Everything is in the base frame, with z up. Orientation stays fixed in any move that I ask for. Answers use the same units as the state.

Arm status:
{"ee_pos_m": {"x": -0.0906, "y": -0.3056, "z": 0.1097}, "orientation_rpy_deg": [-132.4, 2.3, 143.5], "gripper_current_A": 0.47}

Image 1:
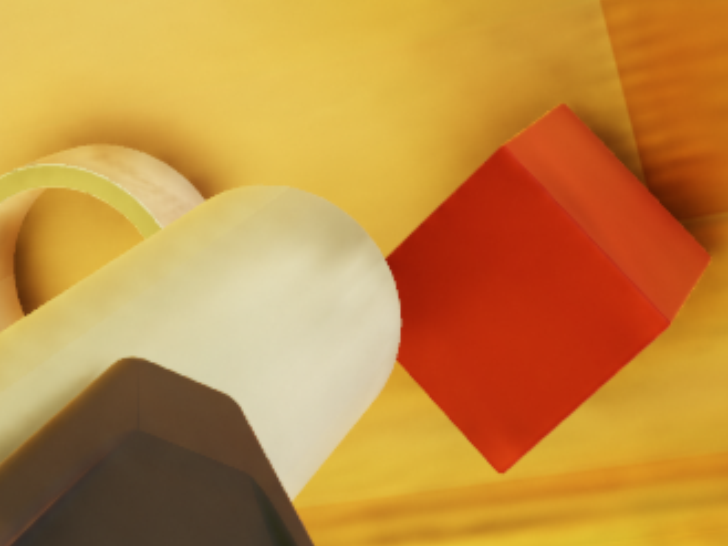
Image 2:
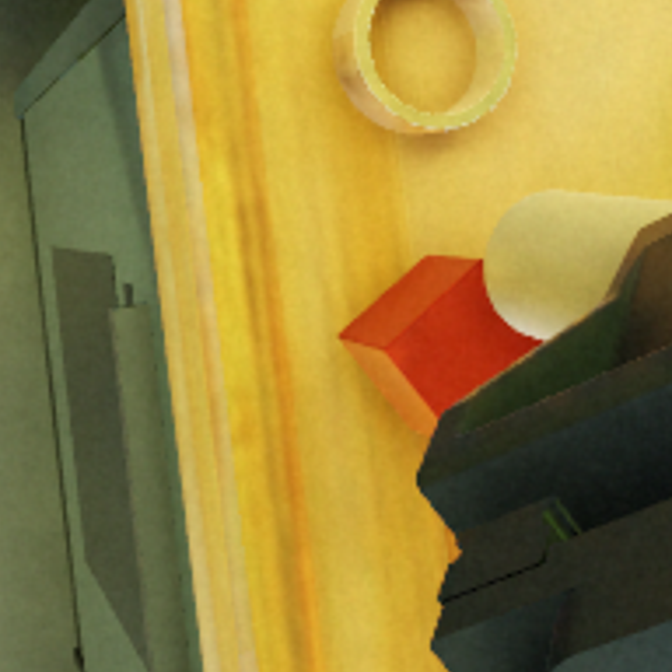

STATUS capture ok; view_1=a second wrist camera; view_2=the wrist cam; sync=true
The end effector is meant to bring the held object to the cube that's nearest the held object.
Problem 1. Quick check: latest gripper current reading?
0.47 A

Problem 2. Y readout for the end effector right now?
-0.3056

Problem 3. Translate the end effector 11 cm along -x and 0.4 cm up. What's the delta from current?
{"x": -0.1100, "y": 0.0000, "z": 0.0040}
